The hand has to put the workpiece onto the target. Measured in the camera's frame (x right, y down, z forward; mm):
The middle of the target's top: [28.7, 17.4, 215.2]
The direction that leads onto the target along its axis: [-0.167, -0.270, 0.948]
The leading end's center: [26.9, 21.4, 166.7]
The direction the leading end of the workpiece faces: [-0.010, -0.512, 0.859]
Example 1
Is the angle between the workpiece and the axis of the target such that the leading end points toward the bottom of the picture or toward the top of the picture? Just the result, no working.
Up
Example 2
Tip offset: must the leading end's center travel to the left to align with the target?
No
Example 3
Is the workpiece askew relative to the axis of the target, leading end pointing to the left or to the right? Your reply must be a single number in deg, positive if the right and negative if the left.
9
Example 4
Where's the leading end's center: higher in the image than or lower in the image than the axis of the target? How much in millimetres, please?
Higher, 9 mm
